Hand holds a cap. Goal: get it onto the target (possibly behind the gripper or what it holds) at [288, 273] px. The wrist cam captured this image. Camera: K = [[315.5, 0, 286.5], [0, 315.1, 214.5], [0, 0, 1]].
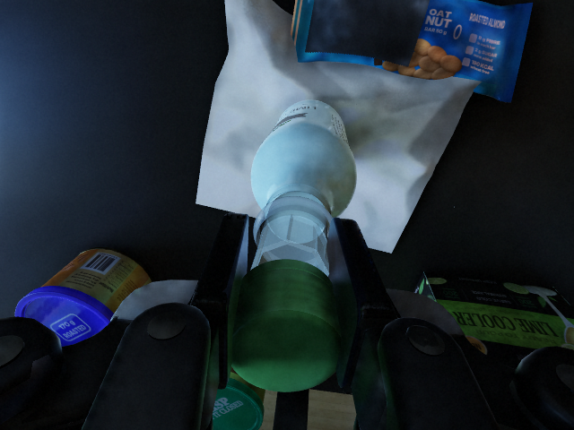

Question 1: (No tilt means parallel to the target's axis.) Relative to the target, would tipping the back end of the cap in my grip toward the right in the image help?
No

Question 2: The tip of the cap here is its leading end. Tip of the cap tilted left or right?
Left

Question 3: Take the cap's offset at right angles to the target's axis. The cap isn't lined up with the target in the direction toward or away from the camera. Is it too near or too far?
Too far

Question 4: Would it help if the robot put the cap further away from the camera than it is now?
No

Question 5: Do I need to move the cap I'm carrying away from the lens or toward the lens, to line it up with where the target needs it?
I need to move it toward the lens.
